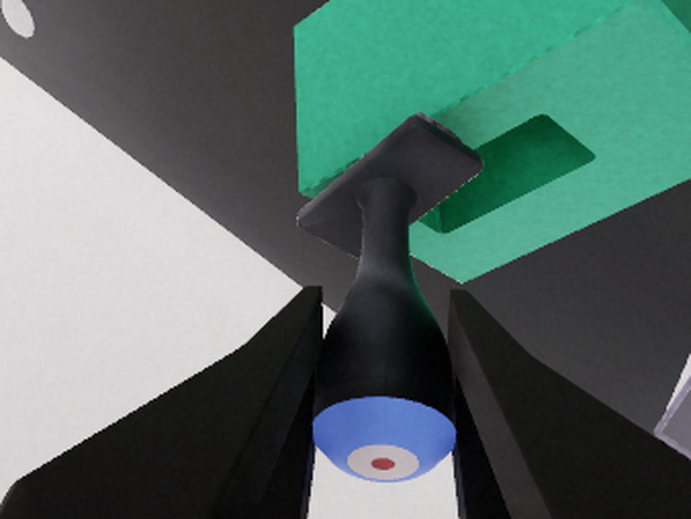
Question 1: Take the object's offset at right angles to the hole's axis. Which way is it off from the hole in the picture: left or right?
Left
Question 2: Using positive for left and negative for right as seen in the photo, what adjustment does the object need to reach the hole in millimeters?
-21 mm
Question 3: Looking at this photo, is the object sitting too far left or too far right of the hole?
It's sitting too far left.
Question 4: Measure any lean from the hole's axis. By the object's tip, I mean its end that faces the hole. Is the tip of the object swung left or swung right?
It's swung right.
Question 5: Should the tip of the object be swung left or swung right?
It should be swung left.
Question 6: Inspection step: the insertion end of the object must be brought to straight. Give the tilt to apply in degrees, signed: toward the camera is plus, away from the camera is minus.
9°
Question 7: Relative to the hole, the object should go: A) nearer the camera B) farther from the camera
B
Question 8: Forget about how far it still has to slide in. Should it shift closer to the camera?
No
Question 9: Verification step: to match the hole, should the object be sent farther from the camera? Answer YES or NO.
YES
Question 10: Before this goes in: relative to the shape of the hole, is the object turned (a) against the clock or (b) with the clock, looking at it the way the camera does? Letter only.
a
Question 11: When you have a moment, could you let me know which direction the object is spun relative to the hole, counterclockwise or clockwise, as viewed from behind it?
Counterclockwise
